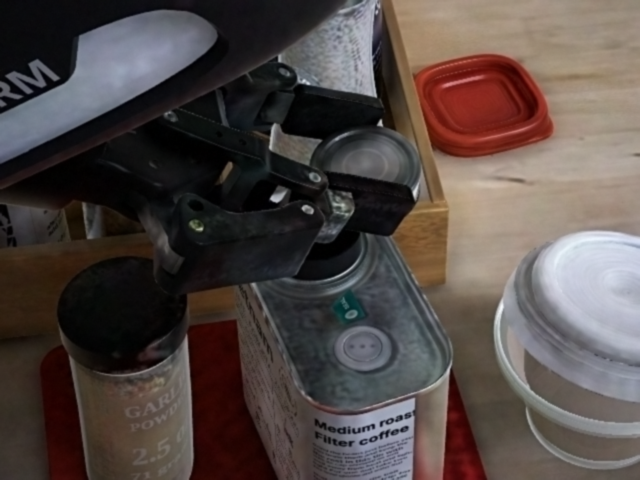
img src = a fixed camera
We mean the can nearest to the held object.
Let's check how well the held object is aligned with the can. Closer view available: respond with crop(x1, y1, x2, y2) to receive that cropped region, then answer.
crop(180, 0, 560, 380)
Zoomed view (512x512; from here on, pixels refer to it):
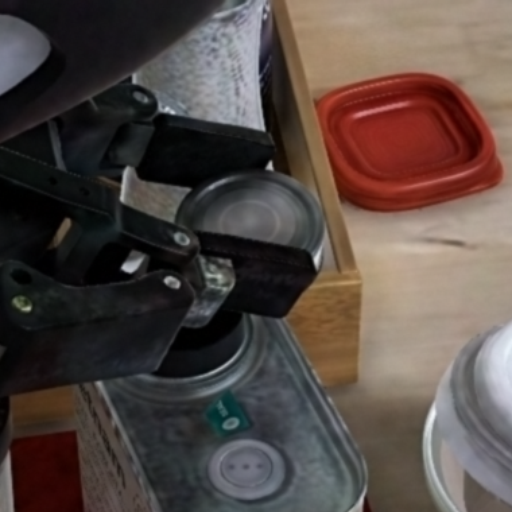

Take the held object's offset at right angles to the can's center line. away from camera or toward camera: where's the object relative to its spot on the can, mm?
away from camera, 15 mm

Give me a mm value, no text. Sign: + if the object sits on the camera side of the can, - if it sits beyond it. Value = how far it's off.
-15

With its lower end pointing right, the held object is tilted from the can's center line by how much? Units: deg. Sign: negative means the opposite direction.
0

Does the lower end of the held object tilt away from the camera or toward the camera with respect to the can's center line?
Away

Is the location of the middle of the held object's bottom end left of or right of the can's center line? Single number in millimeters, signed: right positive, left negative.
+21

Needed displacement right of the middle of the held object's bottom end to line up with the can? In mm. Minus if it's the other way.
-21
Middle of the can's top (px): [178, 304]
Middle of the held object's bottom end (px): [249, 251]
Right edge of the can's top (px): [245, 303]
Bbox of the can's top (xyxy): [111, 258, 244, 353]
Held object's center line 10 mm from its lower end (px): [249, 229]
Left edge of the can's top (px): [111, 306]
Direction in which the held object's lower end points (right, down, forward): [0.03, 0.60, 0.80]
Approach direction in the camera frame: [0.02, 0.69, 0.72]
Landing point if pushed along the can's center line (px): [249, 266]
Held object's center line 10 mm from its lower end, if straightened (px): [249, 226]
